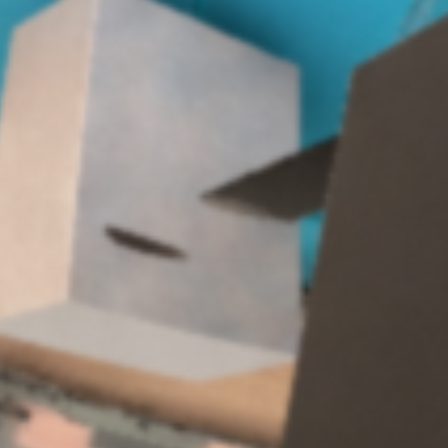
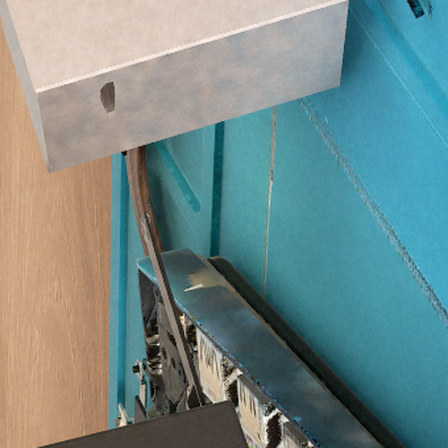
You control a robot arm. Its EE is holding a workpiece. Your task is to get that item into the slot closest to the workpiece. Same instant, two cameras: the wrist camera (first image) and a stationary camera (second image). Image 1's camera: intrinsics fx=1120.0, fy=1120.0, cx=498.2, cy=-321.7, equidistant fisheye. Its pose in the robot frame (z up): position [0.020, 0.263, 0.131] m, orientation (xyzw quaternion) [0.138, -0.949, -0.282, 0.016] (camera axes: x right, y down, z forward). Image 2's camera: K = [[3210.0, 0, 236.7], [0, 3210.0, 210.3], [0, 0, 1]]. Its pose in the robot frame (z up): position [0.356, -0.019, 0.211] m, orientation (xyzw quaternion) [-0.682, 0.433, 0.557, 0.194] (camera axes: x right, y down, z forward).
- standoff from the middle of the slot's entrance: 25 mm
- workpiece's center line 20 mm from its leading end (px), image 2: (175, 328)

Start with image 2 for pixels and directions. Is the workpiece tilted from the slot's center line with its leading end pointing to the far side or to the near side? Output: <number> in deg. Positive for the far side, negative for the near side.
5

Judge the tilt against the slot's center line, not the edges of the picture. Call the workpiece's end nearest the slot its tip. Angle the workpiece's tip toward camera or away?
toward
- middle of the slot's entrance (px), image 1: (147, 245)
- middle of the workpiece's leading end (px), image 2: (144, 225)
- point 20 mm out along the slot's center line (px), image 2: (141, 200)
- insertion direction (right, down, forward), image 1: [-0.77, 0.52, 0.38]
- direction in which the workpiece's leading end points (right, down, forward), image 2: [-0.27, -0.89, 0.36]
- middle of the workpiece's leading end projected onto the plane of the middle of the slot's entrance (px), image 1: (137, 248)
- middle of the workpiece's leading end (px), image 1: (240, 212)
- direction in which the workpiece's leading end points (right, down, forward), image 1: [-0.72, 0.54, 0.44]
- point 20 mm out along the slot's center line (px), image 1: (227, 218)
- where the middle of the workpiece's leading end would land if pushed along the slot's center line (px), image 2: (102, 96)
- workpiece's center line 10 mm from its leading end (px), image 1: (283, 195)
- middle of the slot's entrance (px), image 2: (108, 98)

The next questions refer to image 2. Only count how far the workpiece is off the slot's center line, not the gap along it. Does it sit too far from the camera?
No.

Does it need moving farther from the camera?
Yes.

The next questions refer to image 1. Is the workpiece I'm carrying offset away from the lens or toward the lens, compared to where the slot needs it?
It's offset toward the lens.

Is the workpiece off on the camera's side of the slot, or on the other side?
the camera's side

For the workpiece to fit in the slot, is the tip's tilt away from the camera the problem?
Yes

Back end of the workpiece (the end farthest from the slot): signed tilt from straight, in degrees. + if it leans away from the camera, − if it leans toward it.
-5°
